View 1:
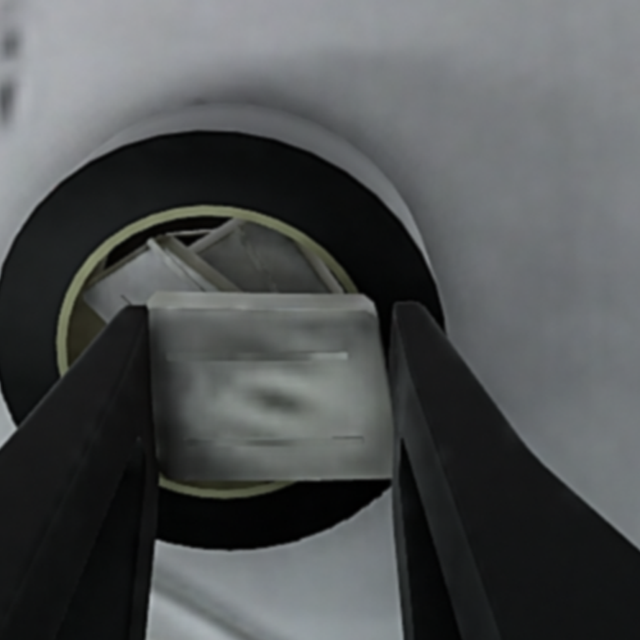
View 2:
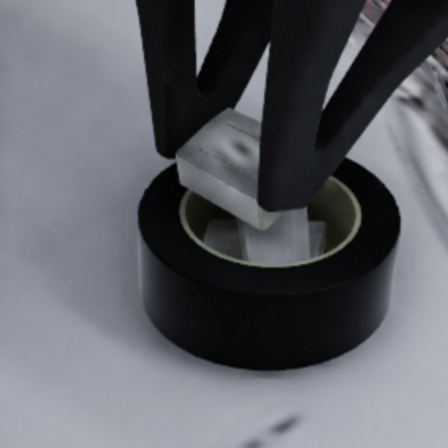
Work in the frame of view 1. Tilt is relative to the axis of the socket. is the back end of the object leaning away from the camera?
no

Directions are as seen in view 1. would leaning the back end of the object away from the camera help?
yes

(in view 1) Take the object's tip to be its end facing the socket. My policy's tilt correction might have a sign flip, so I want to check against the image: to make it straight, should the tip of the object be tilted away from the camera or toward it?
The tip should be tilted toward the camera.

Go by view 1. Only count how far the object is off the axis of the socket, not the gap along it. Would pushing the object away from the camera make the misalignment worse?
No

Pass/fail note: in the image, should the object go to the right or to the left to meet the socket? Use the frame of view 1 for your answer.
To the left
